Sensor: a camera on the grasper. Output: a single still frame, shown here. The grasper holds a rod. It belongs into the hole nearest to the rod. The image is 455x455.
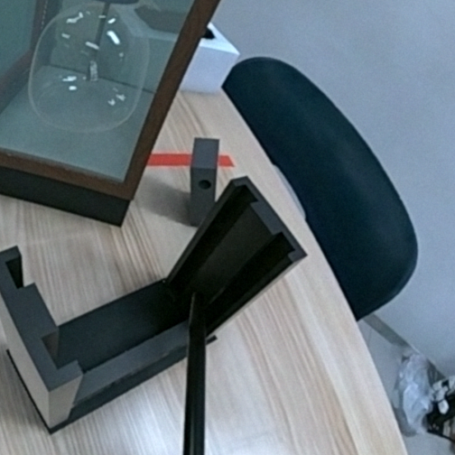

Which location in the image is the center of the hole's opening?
(204, 184)

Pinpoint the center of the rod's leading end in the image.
(198, 293)

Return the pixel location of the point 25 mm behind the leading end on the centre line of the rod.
(197, 321)

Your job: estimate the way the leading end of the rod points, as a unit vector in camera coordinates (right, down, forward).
[0.04, -0.76, 0.65]

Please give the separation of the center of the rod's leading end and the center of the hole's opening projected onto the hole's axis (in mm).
101.7

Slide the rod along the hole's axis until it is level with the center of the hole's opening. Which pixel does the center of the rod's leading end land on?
(208, 190)

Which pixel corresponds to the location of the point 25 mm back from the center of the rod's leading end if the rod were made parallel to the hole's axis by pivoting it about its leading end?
(194, 326)

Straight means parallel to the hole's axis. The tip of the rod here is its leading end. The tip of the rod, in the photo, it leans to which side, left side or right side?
left

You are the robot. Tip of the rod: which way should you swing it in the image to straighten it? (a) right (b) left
a

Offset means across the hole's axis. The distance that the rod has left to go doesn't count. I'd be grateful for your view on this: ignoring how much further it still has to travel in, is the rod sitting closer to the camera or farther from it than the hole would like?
farther

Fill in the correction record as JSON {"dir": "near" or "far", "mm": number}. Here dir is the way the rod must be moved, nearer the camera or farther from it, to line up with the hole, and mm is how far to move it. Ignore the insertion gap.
{"dir": "near", "mm": 5.6}

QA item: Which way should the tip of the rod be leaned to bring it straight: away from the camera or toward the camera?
The tip should be leaned 13.7° toward the camera.

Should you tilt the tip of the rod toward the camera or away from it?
toward
